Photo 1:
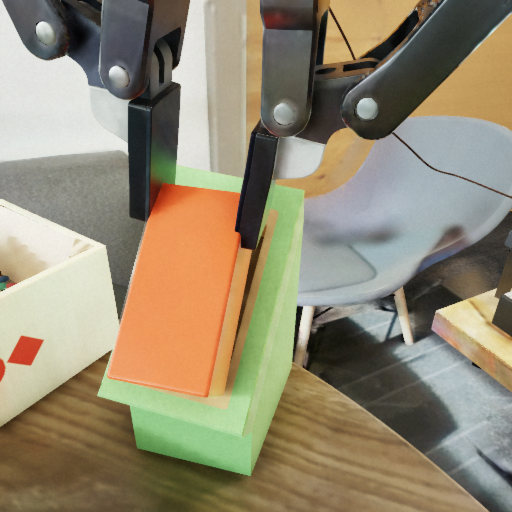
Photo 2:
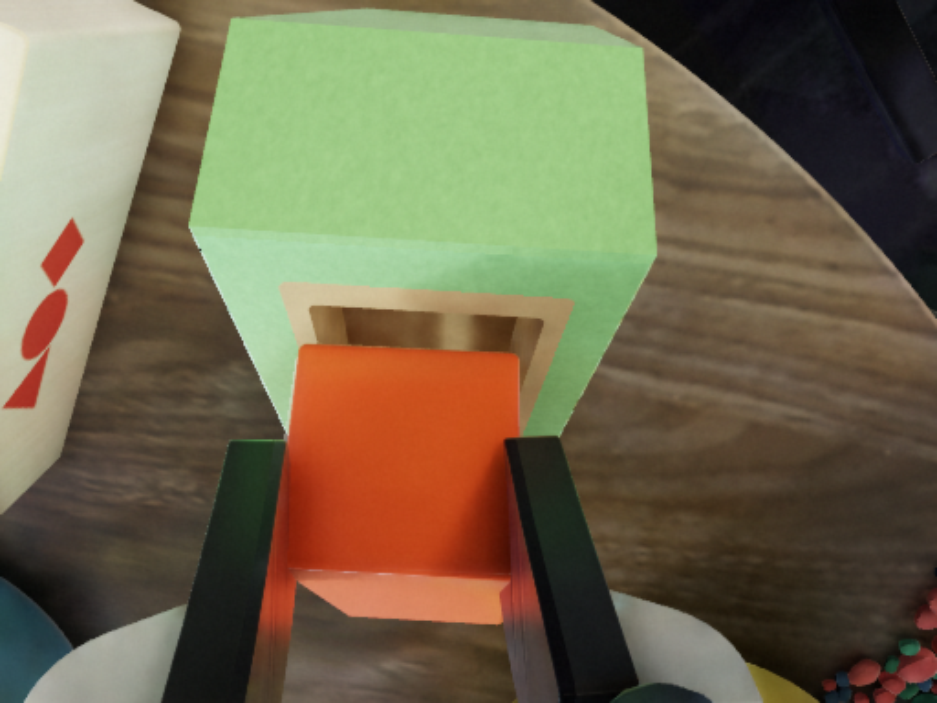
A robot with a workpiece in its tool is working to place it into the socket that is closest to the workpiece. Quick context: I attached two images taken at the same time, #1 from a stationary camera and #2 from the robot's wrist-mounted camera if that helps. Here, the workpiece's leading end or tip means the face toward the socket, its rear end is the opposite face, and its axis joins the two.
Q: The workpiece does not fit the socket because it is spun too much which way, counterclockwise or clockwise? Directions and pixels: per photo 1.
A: counterclockwise
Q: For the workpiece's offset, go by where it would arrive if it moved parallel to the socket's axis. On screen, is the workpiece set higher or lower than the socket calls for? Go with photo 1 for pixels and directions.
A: lower
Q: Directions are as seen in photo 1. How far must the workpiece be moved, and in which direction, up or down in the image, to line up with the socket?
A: 3.4 mm up
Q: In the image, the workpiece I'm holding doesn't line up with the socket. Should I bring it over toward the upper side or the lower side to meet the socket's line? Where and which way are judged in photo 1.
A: upper
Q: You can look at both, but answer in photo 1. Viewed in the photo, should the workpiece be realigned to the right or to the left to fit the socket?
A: Right
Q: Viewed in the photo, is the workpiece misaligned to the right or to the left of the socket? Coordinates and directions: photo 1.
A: Left
